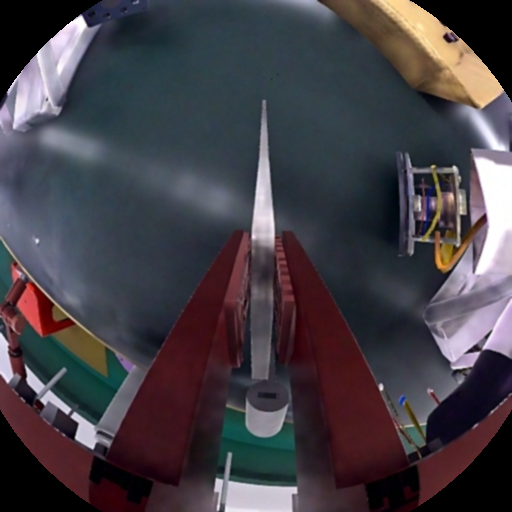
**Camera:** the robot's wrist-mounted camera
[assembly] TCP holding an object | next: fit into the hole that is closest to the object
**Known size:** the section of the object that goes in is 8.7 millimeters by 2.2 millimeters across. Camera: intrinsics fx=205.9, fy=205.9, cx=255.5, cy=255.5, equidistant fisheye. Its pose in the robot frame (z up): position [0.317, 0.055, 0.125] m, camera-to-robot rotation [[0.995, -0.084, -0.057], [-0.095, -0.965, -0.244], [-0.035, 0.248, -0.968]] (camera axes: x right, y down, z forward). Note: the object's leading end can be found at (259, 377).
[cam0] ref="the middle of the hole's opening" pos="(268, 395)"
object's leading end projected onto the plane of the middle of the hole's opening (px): (258, 391)
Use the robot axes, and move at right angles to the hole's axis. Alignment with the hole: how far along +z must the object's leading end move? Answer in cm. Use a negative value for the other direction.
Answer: 0.26
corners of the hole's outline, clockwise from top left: (259, 392), (277, 393), (277, 398), (258, 397)
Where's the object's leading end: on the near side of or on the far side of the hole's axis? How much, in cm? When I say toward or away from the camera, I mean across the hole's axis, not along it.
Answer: 0.22 cm to the far side
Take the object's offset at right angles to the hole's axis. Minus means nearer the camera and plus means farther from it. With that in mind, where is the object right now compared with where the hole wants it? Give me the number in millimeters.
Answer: +2.2 mm
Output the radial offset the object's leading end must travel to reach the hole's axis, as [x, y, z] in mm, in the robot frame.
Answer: [5.3, -0.8, 2.6]
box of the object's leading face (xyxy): [251, 375, 268, 379]
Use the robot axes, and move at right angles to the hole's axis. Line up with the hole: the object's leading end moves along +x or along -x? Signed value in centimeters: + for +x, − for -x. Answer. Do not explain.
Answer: 0.53
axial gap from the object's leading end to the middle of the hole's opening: 1.26 cm
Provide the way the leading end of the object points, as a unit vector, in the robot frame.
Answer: [-0.11, -0.99, -0.03]
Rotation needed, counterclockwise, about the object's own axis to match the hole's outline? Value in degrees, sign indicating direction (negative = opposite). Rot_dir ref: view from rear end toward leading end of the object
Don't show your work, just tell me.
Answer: -1
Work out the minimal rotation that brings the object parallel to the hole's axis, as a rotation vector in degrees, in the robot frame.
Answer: [-2, 0, -2]
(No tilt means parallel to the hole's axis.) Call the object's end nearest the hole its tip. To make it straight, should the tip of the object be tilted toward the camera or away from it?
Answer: The tip should be tilted 2° toward the camera.
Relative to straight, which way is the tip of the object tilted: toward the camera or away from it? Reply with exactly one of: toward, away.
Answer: away
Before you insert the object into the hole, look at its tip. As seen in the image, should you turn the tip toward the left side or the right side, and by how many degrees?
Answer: The left side, 2 degrees
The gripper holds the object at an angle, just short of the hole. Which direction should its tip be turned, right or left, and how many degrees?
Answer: Left, 2 degrees
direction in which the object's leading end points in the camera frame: [-0.02, 0.96, 0.28]
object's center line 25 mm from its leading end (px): (261, 343)
